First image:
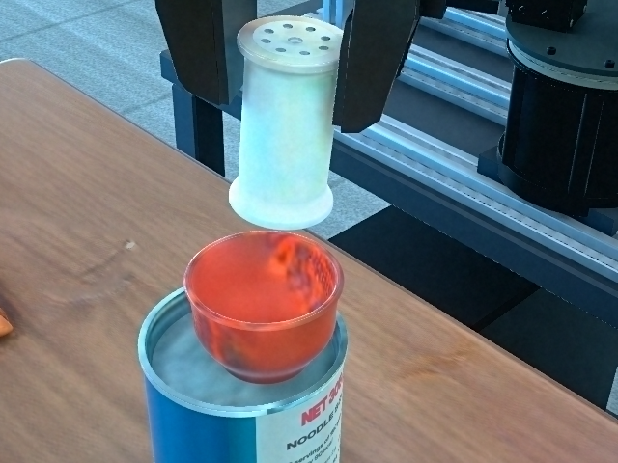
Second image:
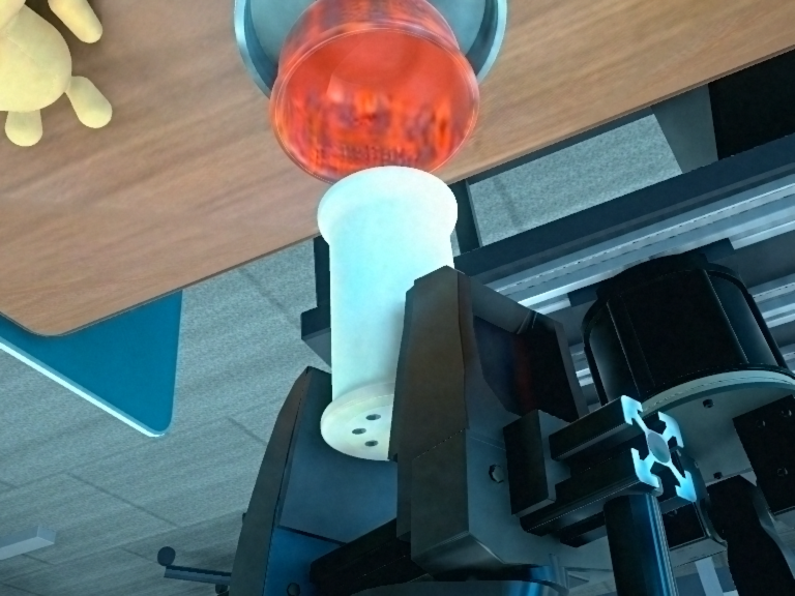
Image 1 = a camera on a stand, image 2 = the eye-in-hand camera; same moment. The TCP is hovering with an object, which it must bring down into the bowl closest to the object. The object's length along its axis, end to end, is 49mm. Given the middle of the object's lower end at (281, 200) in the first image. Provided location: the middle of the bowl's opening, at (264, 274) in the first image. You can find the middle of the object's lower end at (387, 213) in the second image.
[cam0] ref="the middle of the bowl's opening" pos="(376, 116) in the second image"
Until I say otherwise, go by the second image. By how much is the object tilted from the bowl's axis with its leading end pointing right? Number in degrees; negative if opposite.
2
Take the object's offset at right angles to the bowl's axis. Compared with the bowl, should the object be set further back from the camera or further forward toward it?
Further forward
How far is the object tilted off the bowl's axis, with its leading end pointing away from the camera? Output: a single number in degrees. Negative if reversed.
-4
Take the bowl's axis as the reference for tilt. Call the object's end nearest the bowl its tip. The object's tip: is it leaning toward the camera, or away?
toward
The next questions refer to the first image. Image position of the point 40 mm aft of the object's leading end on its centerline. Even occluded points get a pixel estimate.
(292, 71)
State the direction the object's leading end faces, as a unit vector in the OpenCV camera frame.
[-0.09, 0.81, 0.58]
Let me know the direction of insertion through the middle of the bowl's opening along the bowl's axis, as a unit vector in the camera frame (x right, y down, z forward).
[-0.01, 0.82, 0.57]
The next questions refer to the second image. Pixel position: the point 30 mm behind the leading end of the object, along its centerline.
(397, 336)
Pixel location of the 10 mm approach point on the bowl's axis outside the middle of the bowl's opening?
(380, 146)
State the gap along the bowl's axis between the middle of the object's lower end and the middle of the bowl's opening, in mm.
25.2 mm
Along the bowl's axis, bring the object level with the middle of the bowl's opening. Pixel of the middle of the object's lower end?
(376, 135)
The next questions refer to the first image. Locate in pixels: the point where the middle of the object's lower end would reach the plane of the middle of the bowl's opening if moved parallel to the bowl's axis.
(281, 271)
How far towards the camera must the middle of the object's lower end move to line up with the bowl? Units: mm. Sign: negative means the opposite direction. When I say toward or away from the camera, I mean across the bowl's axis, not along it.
1.6
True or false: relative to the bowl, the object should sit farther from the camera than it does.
False
